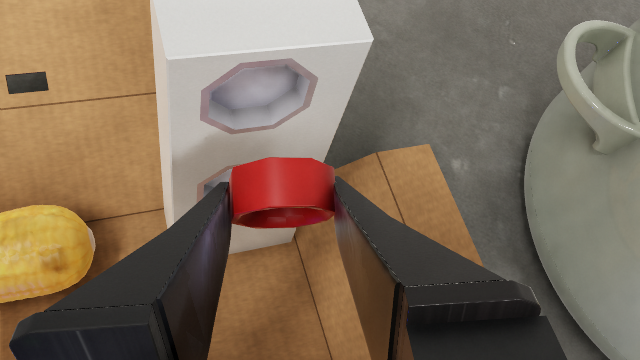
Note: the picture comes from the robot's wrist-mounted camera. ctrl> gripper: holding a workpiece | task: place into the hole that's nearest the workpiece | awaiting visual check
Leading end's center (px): x=280, y=172
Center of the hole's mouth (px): x=259, y=99
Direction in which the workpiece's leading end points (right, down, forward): [-0.07, -0.96, 0.27]
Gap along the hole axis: 27.8 mm
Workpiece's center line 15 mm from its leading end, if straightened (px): x=293, y=214
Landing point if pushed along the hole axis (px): x=260, y=103
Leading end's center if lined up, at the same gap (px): x=279, y=169
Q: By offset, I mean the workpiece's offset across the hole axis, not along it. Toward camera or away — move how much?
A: 2.7 mm toward the camera.
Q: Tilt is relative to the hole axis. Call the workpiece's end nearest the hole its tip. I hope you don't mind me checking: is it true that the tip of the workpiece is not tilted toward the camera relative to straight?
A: No
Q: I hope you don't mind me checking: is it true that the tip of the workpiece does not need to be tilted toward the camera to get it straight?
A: Yes
